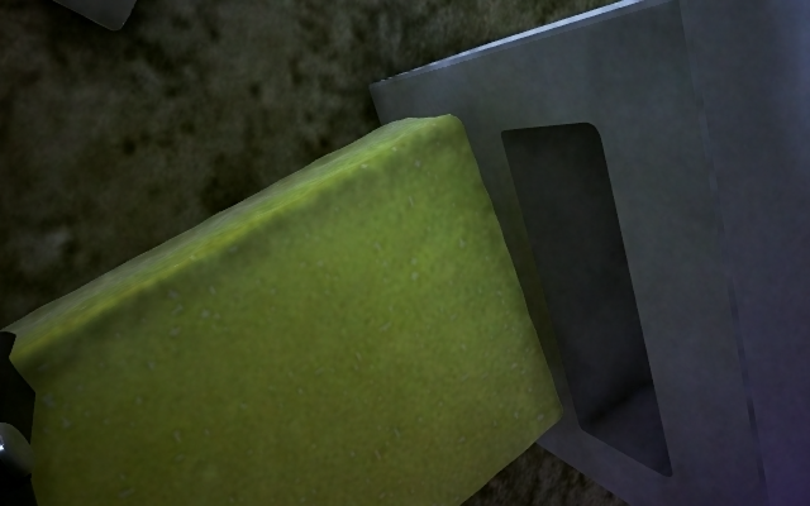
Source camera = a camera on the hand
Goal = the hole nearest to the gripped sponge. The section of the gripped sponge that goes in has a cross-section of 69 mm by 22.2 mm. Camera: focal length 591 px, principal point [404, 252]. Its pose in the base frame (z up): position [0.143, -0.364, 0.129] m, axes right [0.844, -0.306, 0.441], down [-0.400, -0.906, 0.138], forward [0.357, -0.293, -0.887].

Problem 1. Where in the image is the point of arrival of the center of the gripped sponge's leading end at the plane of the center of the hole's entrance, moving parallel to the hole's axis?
[537, 243]

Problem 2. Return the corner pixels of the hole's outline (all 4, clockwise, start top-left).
[499, 129], [597, 121], [676, 483], [580, 428]

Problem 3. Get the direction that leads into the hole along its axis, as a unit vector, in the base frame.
[1.00, 0.00, 0.00]

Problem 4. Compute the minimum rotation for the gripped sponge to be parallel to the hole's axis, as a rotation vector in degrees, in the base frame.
[0, -2, -7]

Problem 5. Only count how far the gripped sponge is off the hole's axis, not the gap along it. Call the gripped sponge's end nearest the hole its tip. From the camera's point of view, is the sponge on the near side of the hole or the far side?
The far side.

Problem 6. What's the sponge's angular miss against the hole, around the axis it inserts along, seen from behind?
3 degrees clockwise

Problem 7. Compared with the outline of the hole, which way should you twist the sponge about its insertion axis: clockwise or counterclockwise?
Twist it counterclockwise.

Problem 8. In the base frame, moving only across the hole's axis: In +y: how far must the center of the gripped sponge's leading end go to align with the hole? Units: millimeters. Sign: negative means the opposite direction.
-12

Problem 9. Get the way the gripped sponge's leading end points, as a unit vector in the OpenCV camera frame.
[0.79, -0.51, 0.34]

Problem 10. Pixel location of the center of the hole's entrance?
[587, 304]

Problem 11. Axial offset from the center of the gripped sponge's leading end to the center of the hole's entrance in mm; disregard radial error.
13 mm

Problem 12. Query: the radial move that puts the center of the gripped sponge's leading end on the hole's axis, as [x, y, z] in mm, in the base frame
[0.0, -12.1, 10.9]

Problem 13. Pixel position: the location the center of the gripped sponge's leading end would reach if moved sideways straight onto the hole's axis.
[538, 333]

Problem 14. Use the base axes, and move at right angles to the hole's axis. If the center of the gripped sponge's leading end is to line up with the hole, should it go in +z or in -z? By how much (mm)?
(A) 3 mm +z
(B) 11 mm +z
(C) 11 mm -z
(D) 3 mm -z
B

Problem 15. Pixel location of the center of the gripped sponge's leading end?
[489, 268]
